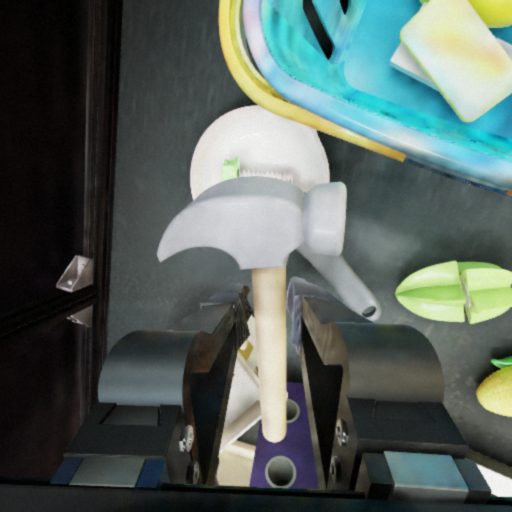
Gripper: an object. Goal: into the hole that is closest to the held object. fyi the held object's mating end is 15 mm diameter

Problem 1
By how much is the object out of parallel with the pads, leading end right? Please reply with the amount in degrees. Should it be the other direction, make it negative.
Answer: +2
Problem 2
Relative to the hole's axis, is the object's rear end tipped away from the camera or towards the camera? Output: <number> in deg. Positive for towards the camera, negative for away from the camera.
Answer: 0
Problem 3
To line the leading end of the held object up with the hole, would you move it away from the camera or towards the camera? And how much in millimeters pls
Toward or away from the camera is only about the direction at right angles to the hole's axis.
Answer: away, 8 mm
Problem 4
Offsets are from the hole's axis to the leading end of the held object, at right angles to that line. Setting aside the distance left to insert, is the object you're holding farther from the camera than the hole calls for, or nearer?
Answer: Nearer
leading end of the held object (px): (274, 431)
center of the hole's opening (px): (280, 472)
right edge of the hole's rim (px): (293, 470)
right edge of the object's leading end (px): (286, 430)
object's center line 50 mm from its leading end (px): (271, 376)
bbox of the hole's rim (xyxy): [268, 458, 293, 486]
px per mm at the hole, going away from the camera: 1.5
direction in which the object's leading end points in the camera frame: [0.06, 0.86, 0.50]
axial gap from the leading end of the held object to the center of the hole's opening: 66 mm
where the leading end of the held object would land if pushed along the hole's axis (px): (280, 484)
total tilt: 2 degrees
